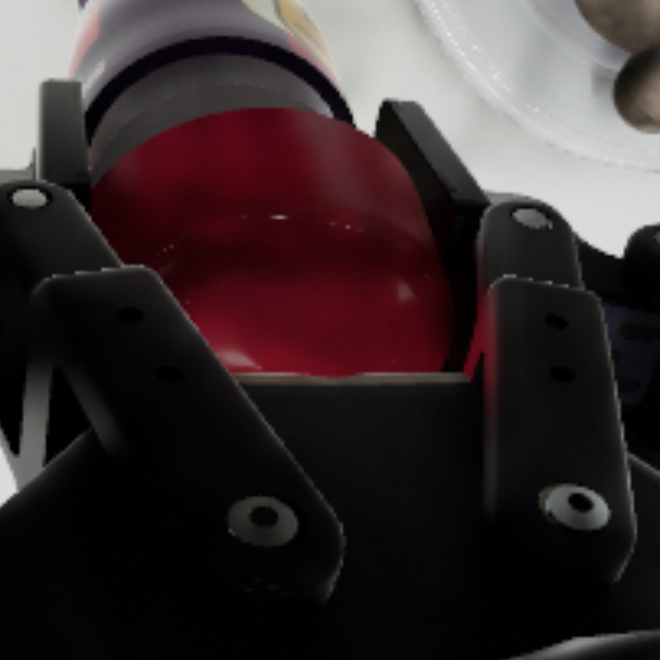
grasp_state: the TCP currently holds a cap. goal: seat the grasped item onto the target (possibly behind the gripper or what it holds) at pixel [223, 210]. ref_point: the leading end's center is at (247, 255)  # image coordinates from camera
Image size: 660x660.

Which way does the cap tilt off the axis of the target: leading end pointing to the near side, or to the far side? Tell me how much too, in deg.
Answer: 8.3° to the near side

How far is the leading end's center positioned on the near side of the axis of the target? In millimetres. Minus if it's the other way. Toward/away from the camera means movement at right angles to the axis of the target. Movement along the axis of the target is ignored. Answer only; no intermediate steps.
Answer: 0
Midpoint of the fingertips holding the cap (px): (226, 136)
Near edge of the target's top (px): (197, 86)
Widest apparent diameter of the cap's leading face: 358 px
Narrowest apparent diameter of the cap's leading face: 266 px
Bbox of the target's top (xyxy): [86, 85, 356, 320]
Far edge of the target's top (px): (245, 319)
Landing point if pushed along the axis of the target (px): (237, 205)
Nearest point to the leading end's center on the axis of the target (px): (232, 260)
